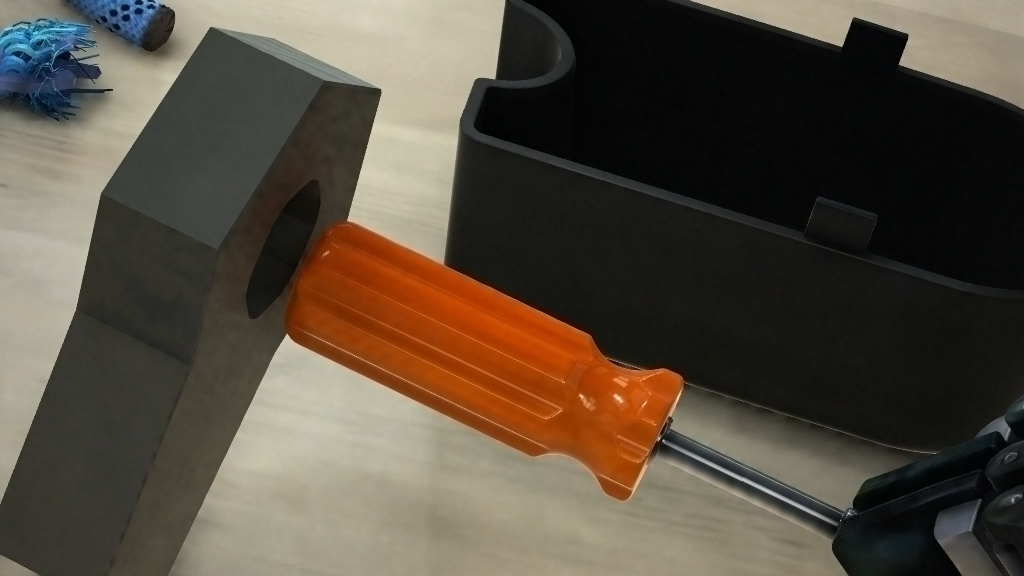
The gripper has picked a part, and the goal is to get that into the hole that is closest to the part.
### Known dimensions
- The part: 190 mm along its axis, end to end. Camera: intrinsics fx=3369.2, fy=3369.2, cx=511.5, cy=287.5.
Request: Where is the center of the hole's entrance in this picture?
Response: (283, 249)
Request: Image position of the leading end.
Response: (305, 273)
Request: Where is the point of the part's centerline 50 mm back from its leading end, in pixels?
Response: (510, 371)
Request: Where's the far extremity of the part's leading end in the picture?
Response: (313, 277)
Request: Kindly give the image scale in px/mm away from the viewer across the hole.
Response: 1.2
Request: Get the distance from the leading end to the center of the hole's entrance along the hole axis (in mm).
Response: 4.1 mm
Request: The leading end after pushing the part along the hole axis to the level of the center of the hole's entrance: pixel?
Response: (289, 265)
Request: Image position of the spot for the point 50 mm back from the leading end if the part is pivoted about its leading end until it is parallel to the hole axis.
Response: (507, 371)
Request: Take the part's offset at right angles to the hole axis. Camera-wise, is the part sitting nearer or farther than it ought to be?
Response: farther
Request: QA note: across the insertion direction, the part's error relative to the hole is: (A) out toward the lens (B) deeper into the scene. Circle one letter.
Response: B
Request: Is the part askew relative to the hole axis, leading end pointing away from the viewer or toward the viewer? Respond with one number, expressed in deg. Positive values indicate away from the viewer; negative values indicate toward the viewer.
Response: -6
